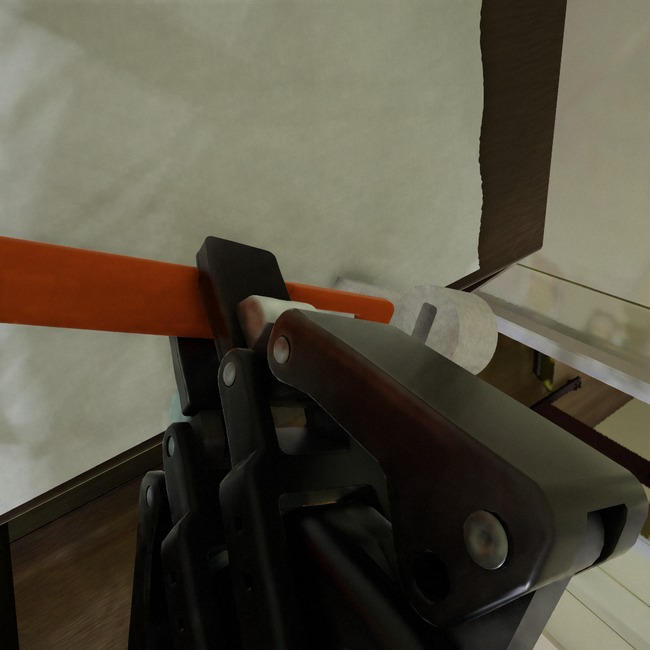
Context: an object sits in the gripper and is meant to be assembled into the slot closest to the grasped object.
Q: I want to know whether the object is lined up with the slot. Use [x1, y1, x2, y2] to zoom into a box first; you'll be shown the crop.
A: [330, 260, 450, 380]
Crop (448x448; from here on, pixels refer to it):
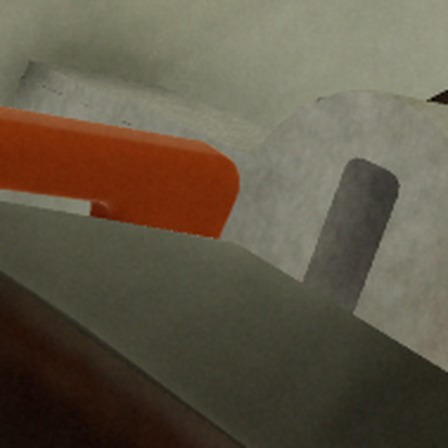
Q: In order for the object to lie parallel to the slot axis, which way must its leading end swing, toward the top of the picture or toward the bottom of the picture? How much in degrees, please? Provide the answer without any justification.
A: 1 deg down
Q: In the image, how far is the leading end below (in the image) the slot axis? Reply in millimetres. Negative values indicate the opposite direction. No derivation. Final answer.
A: 0
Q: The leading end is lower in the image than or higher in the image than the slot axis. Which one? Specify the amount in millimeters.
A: 0 mm
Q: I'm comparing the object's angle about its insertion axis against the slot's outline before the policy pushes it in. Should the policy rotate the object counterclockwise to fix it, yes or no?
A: Yes.
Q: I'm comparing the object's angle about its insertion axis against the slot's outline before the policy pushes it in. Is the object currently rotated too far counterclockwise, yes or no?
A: No.
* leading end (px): [199, 243]
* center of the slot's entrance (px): [340, 263]
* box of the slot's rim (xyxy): [279, 152, 404, 374]
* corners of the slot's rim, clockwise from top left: [350, 152], [404, 178], [330, 374], [279, 343]
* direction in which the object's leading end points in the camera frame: [0.75, 0.07, 0.65]
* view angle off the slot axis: 41 deg
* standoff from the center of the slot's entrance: 21 mm
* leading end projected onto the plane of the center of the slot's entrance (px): [339, 260]
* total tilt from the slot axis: 3 deg
